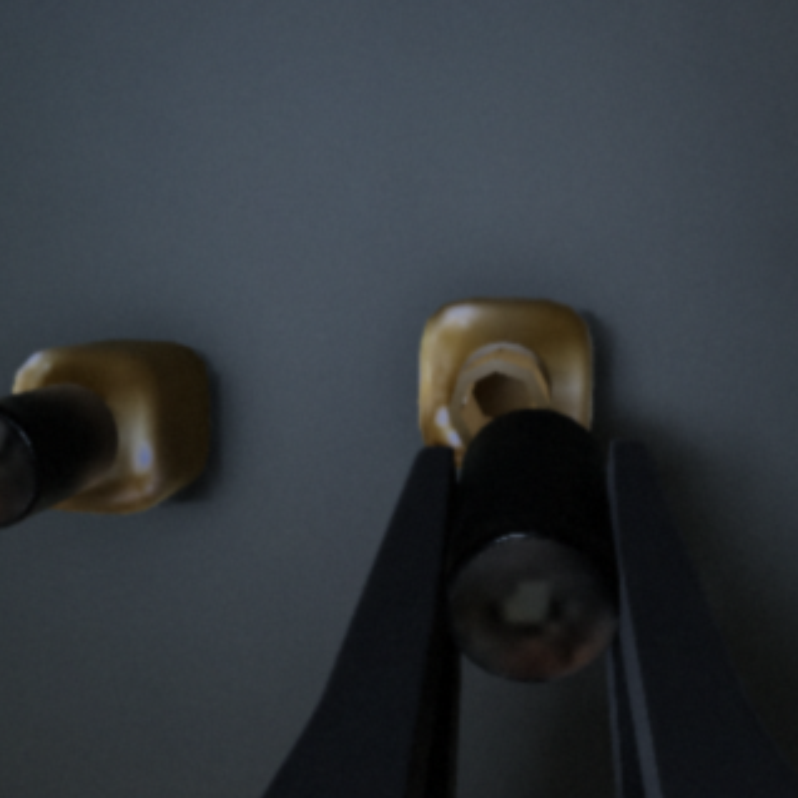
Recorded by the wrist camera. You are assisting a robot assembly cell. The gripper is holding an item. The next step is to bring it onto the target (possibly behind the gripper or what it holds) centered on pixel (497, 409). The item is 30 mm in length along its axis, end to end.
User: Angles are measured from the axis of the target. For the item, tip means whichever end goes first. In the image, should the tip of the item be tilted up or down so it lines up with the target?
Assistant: down
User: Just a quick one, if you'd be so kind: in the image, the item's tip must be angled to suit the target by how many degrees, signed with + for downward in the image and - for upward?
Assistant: +14°
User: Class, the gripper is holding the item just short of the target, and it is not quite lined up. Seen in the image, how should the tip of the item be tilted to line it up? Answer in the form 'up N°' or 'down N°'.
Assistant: down 14°
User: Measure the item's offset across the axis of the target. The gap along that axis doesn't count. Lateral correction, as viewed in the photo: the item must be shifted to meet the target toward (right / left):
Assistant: Left
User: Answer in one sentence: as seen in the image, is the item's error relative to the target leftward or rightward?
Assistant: Its error is rightward.
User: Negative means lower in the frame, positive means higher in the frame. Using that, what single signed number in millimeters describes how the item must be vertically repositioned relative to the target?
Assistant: +6 mm
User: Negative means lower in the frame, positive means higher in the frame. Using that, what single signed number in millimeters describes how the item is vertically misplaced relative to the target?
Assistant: -6 mm
